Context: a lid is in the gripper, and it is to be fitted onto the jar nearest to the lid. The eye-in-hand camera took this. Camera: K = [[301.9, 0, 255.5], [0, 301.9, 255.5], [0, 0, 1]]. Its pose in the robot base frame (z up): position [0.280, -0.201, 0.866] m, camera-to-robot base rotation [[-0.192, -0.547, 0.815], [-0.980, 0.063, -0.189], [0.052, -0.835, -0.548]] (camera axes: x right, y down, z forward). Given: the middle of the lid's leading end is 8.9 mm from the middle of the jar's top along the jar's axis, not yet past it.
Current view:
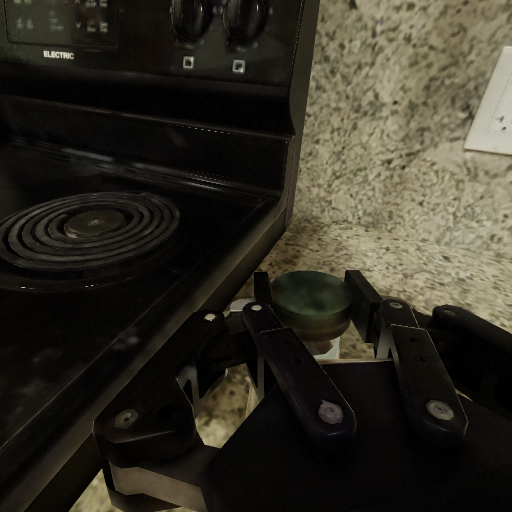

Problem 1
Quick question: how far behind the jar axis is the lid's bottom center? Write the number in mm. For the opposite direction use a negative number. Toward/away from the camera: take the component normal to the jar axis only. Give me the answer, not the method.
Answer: 2.1

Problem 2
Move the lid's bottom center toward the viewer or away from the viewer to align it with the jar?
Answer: toward

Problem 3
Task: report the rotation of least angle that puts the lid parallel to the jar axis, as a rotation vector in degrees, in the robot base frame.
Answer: [2, -10, 0]

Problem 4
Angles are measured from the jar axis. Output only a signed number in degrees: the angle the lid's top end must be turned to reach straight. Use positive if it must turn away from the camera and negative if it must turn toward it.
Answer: -8

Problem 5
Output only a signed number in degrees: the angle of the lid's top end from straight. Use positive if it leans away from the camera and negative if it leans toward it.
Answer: 8

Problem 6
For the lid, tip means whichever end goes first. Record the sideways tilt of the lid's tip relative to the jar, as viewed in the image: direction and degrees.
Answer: Right, 6°

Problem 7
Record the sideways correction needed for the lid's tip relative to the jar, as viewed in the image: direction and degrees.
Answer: Left, 6°

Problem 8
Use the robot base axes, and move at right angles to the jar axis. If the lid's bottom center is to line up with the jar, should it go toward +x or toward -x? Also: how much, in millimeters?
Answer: 1.8 mm -x

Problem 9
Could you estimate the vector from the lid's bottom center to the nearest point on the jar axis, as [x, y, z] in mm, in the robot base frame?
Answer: [-1.8, 1.1, 0.0]

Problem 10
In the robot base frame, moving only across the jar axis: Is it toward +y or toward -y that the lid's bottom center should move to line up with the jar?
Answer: +y
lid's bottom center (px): [307, 314]
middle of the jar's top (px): [304, 329]
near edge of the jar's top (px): [298, 357]
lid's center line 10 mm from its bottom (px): [308, 298]
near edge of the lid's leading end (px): [301, 341]
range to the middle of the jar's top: 17.3 cm
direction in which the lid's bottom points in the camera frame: [0.01, 0.91, 0.41]
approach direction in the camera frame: [-0.05, 0.84, 0.55]
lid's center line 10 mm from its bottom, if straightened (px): [310, 300]
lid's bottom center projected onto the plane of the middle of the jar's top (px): [305, 326]
